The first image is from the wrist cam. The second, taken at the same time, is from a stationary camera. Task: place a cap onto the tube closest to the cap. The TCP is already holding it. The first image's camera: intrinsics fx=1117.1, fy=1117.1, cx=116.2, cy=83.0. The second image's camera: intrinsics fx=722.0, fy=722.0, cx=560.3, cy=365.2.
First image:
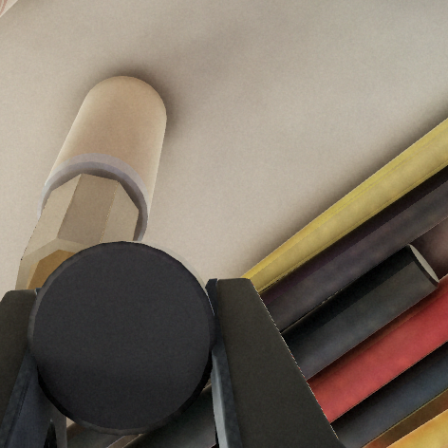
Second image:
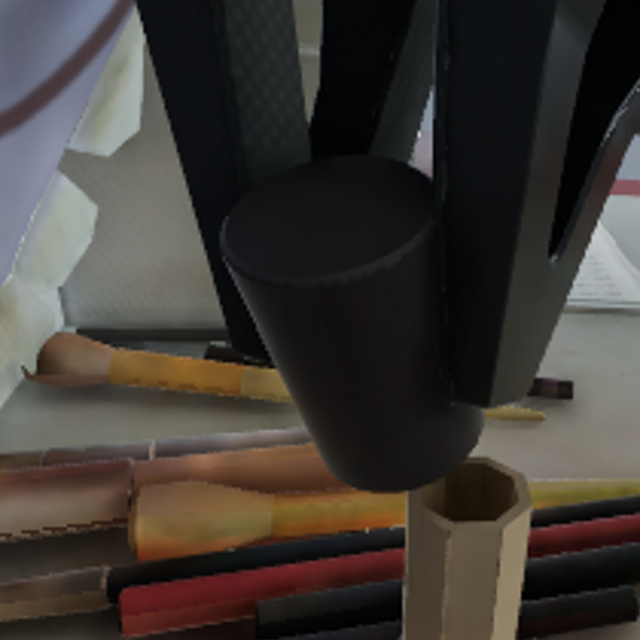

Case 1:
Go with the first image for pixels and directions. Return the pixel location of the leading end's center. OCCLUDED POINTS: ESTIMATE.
(137, 317)
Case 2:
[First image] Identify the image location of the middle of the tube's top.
(67, 290)
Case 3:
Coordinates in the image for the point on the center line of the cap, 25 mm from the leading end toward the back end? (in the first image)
(123, 334)
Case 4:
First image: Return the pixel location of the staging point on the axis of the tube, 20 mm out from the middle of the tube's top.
(41, 369)
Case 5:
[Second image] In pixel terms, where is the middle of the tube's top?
(470, 491)
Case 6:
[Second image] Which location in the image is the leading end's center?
(402, 426)
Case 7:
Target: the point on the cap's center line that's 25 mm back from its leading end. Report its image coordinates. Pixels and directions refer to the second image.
(344, 248)
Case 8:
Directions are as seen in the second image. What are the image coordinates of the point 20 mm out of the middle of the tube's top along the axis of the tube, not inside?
(483, 325)
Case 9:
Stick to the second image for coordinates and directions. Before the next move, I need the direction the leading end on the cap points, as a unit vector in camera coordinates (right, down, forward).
[0.04, 0.68, 0.73]
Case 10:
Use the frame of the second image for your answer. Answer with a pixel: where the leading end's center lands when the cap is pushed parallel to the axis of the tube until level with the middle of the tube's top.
(401, 462)
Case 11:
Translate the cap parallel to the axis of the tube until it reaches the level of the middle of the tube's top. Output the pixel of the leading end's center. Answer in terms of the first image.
(140, 300)
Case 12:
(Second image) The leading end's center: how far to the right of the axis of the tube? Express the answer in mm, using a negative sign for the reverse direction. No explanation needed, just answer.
-8
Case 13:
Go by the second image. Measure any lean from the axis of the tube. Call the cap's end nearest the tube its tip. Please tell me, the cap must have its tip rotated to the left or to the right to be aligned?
To the left.
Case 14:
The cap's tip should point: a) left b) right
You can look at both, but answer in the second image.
a
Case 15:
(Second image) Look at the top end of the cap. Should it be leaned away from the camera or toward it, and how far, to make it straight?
Away from the camera, 19.7 degrees
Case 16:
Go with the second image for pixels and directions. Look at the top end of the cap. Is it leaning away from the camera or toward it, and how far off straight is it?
Toward the camera, 19.7 degrees
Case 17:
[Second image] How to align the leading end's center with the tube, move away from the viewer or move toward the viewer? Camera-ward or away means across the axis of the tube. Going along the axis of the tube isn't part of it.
toward
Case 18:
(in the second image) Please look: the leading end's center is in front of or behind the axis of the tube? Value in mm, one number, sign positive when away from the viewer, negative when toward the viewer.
5
